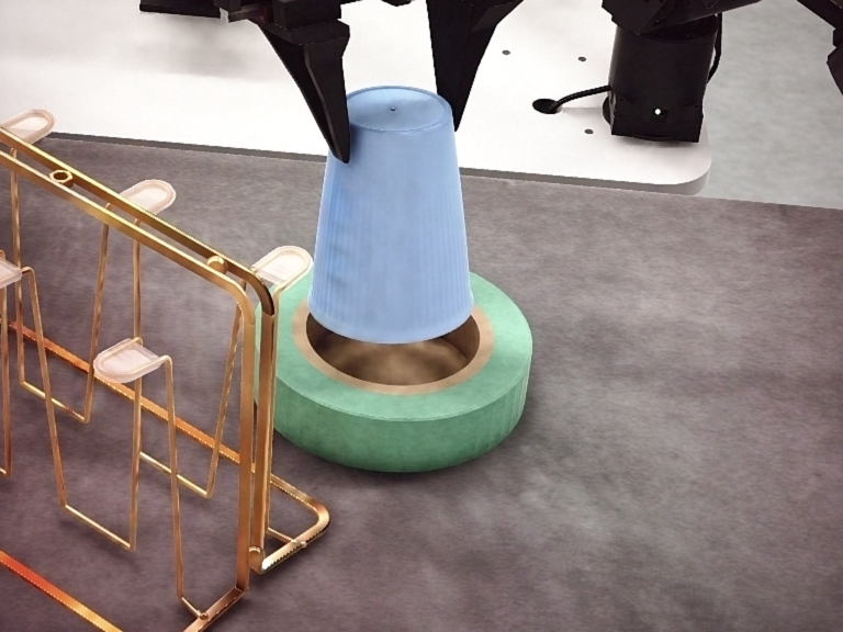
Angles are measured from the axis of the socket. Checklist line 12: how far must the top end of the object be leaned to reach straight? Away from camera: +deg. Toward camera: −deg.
-6°
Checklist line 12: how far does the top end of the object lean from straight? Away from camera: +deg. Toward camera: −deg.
6°
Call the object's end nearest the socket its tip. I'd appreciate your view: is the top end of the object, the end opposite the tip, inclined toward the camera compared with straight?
No
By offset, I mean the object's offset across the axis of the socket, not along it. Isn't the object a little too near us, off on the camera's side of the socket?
No
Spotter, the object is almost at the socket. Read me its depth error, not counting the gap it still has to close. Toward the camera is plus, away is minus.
-3.0 mm
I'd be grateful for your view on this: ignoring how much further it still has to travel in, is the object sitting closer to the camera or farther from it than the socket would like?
farther
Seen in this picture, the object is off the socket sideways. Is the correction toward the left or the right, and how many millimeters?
Toward the right, 2.8 mm
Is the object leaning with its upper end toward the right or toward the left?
Its upper end is leaning toward the left.
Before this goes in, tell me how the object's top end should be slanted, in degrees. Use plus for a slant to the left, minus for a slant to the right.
-4°
